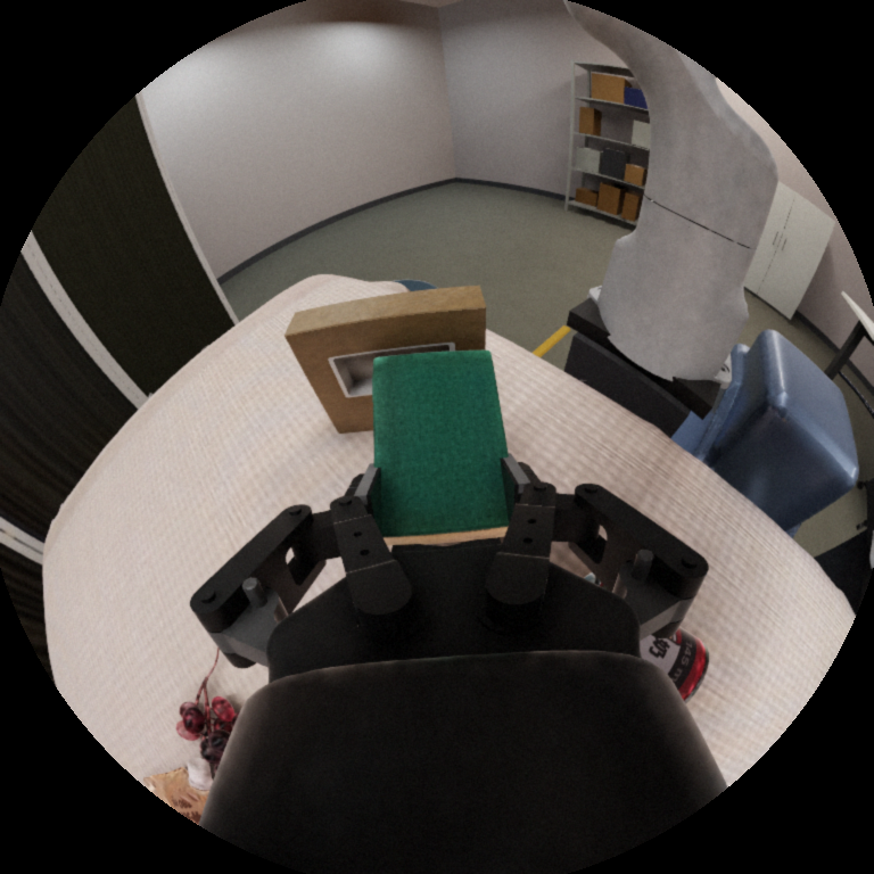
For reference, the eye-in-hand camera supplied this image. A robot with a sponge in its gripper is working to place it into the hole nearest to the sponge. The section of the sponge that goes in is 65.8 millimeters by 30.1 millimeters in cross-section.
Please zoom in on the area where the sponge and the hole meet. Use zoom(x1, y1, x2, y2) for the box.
zoom(220, 260, 570, 610)
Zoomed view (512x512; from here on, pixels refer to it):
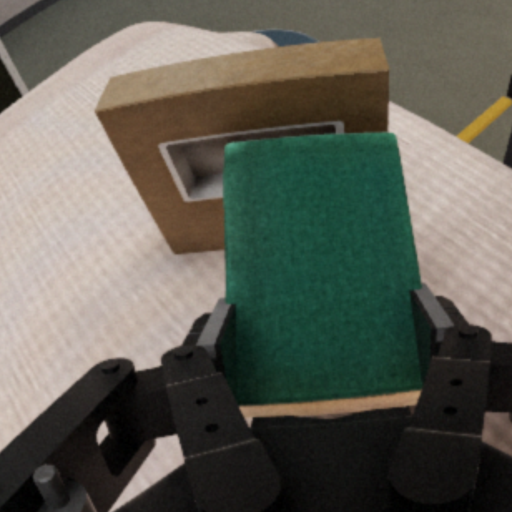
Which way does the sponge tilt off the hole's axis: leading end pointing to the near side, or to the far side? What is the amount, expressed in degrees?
Near side, 9 degrees
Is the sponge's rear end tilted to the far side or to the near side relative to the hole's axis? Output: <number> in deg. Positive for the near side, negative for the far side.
-9
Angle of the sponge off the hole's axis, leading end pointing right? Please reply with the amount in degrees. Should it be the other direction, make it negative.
-2
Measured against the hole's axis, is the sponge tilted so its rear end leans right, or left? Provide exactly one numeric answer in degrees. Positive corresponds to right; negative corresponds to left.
+2
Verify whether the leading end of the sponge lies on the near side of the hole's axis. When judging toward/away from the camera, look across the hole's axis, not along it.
Yes
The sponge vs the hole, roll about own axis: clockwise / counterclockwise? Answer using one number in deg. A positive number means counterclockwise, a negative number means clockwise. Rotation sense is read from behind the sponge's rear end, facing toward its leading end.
-3
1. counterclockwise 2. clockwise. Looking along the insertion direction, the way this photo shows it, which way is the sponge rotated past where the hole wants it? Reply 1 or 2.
2
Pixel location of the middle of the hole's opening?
(255, 164)
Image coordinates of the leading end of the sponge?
(311, 157)
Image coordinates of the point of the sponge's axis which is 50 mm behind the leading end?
(319, 270)
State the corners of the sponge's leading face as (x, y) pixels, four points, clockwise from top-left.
(225, 141), (393, 128), (386, 173), (238, 184)
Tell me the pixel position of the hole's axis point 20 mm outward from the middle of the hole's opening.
(253, 199)
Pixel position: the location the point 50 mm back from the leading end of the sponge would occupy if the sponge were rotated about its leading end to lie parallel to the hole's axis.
(316, 259)
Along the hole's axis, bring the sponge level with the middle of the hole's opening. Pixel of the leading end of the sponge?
(310, 151)
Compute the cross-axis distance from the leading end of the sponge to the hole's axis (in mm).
24.2 mm
